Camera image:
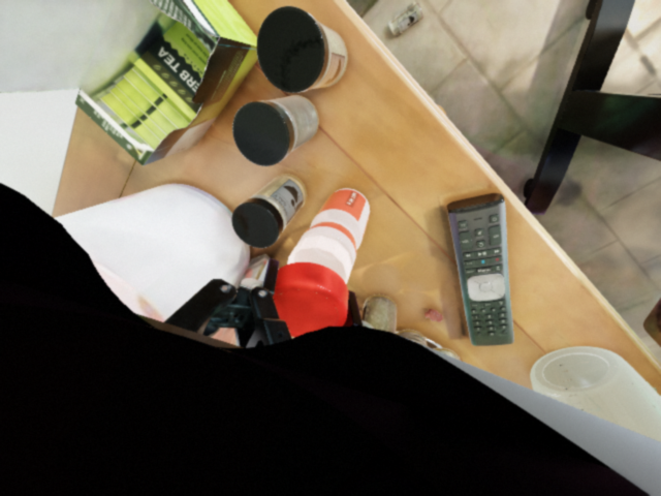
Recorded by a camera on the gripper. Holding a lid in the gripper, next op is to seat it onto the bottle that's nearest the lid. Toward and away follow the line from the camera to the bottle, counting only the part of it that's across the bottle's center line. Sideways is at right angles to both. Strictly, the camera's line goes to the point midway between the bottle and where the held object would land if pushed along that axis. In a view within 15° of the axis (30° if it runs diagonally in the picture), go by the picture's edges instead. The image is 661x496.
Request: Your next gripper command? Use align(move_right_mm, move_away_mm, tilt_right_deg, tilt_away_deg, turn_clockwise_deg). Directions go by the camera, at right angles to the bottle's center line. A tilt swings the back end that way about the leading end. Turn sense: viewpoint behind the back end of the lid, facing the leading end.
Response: align(0.1, 0.3, -10, -2, 0)
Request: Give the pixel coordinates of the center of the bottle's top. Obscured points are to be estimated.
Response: (316, 273)
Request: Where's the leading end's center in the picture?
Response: (308, 292)
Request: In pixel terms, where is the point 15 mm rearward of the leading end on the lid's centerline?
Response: (305, 309)
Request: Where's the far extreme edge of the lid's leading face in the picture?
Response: (297, 316)
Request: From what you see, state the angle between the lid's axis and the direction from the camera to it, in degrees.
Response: 47 deg
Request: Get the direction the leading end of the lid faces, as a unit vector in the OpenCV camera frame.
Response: [0.08, -0.60, 0.80]
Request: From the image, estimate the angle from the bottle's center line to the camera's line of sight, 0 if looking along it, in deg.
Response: 39 deg
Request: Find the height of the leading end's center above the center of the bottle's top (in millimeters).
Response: 22.3 mm
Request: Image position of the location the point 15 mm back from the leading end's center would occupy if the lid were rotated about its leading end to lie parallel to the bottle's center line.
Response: (301, 307)
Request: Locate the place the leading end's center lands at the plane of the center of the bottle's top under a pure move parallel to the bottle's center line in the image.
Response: (316, 273)
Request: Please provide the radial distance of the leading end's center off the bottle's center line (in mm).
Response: 0.3 mm
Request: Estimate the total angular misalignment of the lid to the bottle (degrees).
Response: 10 deg
